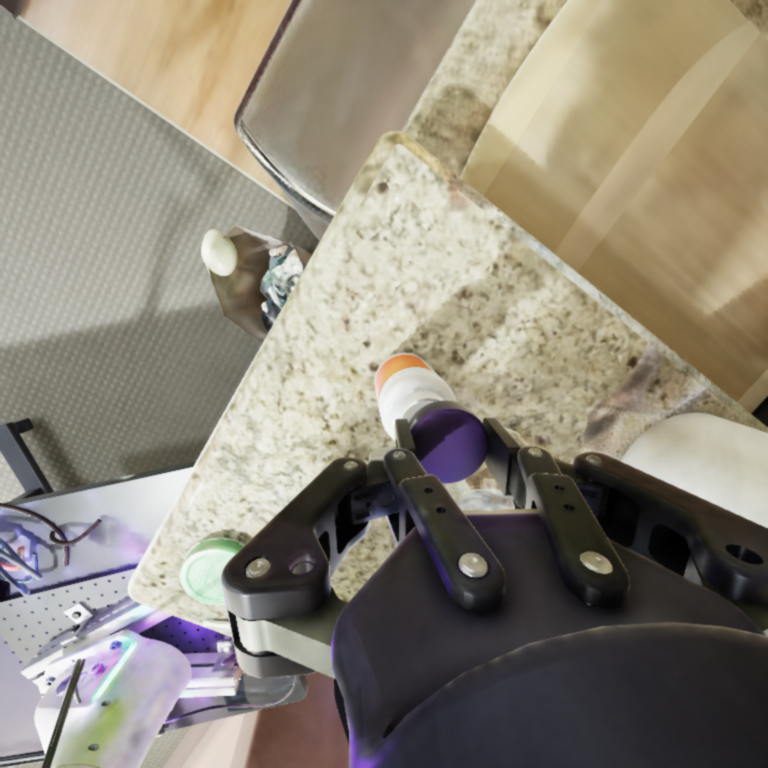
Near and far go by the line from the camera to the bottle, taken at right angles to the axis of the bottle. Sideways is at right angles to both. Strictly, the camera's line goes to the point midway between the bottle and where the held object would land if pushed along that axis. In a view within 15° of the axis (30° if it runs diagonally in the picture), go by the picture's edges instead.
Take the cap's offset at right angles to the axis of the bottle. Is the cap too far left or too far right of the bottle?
right

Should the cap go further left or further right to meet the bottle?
left
